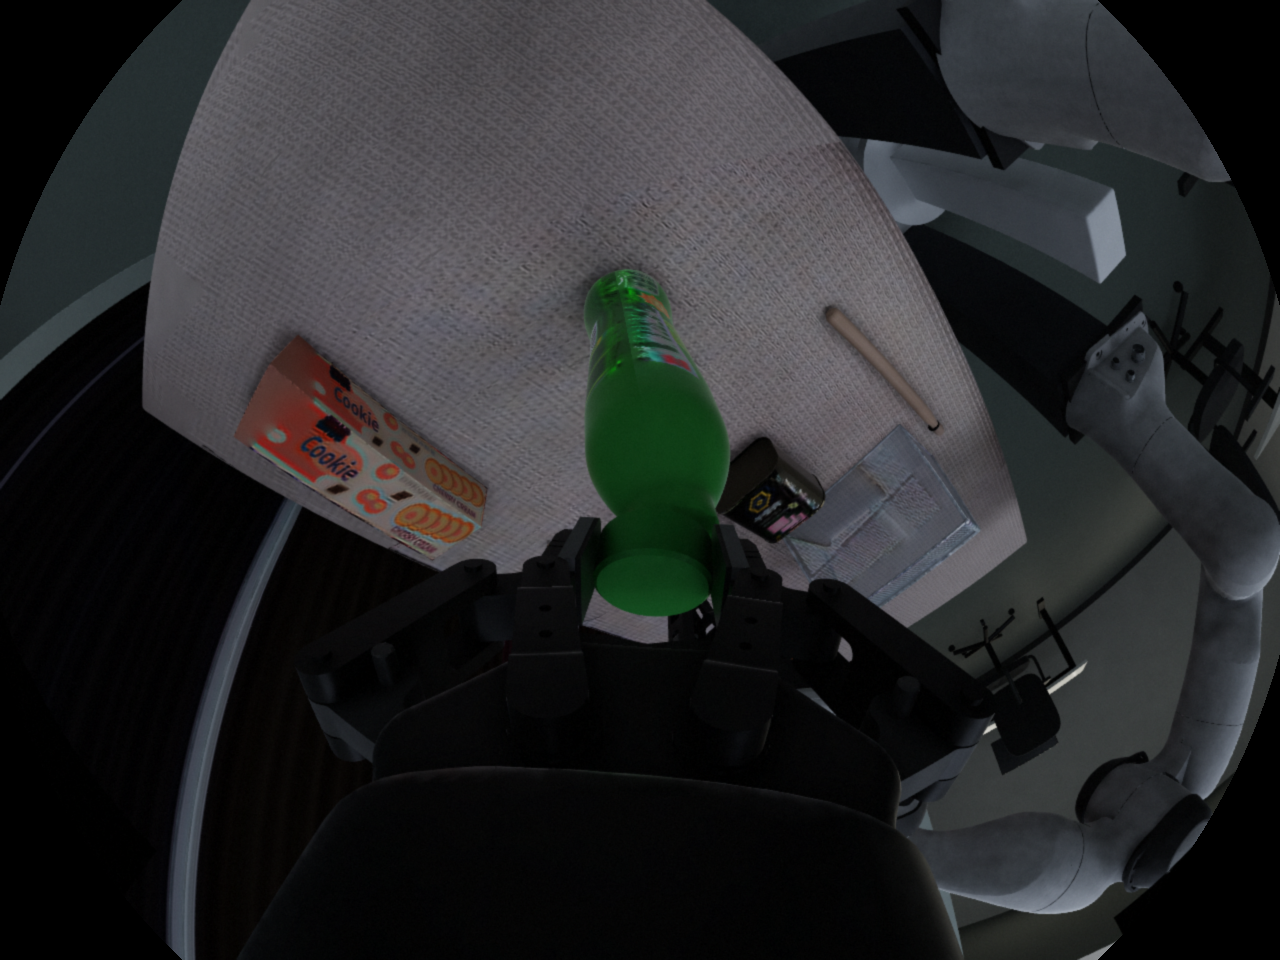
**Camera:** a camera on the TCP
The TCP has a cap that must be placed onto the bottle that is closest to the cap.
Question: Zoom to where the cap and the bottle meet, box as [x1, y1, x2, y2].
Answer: [530, 450, 750, 670]
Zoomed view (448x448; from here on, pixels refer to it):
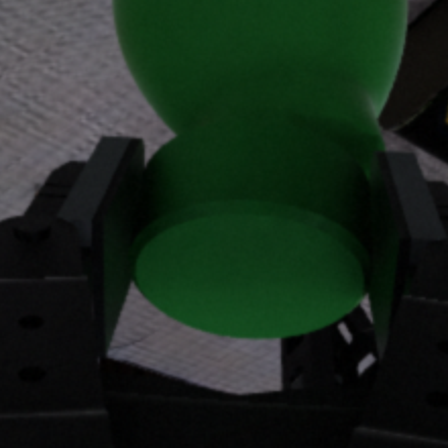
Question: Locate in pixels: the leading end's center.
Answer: [255, 198]
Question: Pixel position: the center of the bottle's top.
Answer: [298, 184]
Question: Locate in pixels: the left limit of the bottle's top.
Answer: [208, 200]
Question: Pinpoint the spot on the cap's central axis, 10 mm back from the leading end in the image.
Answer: [251, 245]
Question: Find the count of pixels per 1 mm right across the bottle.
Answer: 5.5
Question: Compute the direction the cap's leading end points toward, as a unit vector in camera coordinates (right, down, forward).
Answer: [0.08, -0.69, 0.72]
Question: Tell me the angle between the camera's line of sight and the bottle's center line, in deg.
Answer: 51
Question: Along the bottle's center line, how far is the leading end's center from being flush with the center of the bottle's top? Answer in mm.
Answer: 5.6 mm
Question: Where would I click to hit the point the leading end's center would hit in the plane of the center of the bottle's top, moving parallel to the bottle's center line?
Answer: [251, 174]
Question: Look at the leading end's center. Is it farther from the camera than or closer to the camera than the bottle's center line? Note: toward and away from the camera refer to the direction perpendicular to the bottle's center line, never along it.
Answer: closer
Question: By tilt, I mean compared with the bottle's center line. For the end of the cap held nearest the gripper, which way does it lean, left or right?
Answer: left
